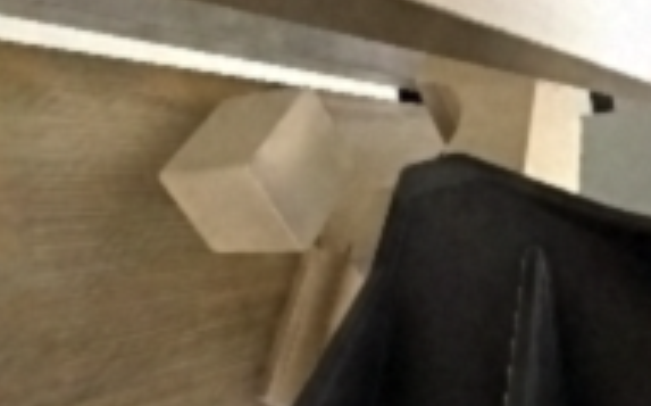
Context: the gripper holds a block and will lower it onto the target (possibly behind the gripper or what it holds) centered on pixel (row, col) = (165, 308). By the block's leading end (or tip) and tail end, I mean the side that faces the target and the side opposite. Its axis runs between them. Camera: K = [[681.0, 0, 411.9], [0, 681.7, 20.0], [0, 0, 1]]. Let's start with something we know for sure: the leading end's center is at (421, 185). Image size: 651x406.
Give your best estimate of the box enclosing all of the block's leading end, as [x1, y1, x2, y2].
[347, 48, 469, 365]

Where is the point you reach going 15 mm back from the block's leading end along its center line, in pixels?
(488, 176)

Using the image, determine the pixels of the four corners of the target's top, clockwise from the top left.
(310, 80), (359, 164), (307, 258), (245, 167)

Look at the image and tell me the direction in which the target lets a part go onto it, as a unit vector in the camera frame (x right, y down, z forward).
[-0.86, 0.18, 0.49]

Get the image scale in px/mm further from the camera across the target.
2.7

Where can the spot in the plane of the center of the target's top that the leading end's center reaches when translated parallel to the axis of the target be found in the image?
(301, 193)

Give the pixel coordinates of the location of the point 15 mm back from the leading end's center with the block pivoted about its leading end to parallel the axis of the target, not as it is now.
(486, 180)

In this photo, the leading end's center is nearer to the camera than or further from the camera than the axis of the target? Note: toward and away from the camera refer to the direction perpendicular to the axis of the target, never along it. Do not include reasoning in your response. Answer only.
nearer

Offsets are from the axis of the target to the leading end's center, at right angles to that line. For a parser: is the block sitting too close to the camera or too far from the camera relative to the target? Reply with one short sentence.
It is too close to the camera.

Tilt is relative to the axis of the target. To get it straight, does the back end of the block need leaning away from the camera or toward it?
Toward the camera

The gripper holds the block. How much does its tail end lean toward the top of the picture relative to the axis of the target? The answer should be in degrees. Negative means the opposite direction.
3

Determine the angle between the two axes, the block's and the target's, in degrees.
6
